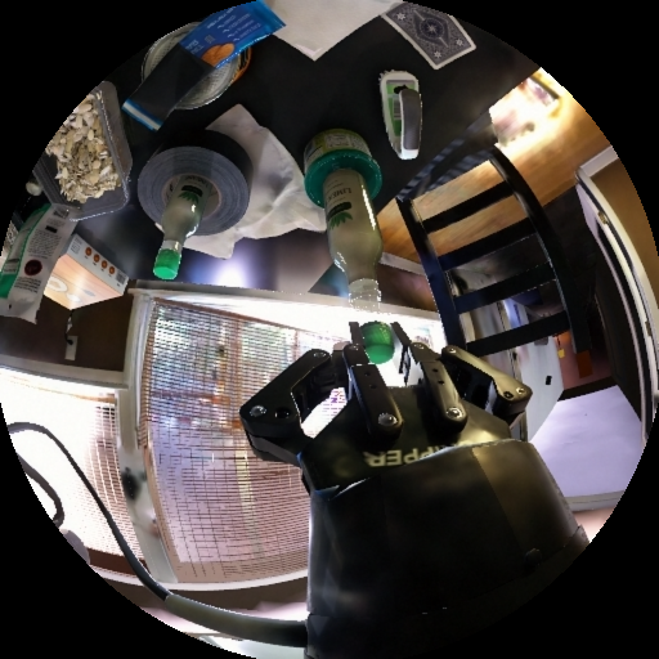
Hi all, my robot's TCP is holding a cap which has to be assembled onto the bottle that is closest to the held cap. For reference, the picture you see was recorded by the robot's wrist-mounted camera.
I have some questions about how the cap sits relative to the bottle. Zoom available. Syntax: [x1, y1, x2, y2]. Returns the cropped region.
[310, 290, 440, 420]
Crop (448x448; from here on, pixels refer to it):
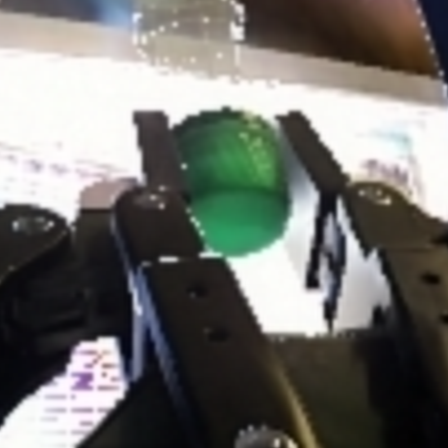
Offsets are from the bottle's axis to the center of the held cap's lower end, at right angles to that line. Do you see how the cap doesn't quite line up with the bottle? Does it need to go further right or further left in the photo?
It needs to go further left.
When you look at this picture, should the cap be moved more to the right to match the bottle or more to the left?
left
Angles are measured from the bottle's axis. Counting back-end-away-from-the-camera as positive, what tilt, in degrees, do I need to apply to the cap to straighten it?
23.7 degrees
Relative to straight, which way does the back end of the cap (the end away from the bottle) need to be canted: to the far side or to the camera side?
Far side
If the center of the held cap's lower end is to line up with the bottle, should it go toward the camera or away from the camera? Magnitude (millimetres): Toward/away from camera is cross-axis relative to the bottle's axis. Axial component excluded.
Can't tell exactly from this view: probably between 8.0 mm toward and 5.0 mm away. I'd look again from closer, or from another side.
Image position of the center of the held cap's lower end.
(219, 146)
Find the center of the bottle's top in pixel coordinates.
(200, 107)
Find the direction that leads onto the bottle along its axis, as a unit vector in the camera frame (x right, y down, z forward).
[-0.08, -0.95, 0.29]
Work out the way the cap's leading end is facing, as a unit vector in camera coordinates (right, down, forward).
[0.00, -0.76, 0.65]
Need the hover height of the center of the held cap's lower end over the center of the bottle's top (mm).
9.6 mm
